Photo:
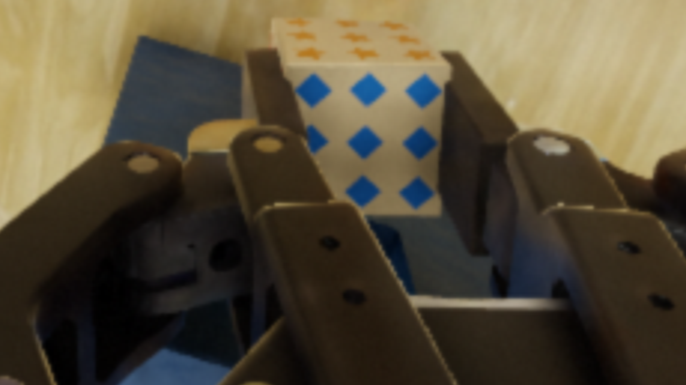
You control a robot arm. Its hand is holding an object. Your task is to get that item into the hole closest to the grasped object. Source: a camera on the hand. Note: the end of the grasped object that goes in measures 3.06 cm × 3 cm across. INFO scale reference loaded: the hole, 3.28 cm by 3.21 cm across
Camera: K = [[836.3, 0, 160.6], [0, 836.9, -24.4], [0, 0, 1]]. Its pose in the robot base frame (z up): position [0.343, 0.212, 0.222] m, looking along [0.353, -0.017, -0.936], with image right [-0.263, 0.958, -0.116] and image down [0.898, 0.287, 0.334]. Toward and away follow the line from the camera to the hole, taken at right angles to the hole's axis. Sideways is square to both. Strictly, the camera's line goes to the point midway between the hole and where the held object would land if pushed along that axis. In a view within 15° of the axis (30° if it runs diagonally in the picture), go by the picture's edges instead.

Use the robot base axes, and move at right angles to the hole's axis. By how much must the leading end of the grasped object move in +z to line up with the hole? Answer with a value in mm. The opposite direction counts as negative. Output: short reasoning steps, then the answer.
Move right ≈ 3.8 mm, along [0.00, 0.95, 0.30]
Move away from the camera ≈ -2.6 mm, along [0.00, 0.30, -0.95]
z: 3.8 × 0.3 + -2.6 × -0.95 = 3.6 mm
Answer: 3.6

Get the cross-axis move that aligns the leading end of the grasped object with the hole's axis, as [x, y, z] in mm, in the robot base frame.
[0.0, 2.8, 3.6]

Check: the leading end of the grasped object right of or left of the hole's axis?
Left

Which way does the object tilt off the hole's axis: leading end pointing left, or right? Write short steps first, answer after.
Leading end at [345, 182]
30 mm back along its center line: [356, 41]
If it were straight, that would be at [398, 55]
The difference has a component of 44.5 px left
At about 5.37 px/mm, that's 44.5 / 5.37 = 8.3 mm
Its rear end leans asin(8.3 / 30) = 16° that way, so its leading end points right
Answer: Right

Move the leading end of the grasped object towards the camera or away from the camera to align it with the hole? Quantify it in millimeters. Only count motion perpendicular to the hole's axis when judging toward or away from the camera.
Towards, 2.6 mm

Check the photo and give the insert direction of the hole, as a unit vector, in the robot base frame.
[1.00, 0.00, 0.00]

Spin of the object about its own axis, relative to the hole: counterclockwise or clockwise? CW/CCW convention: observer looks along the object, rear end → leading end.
Counterclockwise

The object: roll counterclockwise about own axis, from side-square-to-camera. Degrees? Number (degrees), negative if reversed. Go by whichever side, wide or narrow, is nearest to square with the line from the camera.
12
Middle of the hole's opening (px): [335, 254]
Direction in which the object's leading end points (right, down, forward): [-0.03, 0.98, 0.22]
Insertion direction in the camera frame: [-0.26, 0.90, 0.35]
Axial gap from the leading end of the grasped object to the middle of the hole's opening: 14.6 mm
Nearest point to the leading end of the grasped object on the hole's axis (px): [360, 197]
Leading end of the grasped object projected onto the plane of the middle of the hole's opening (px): [321, 239]
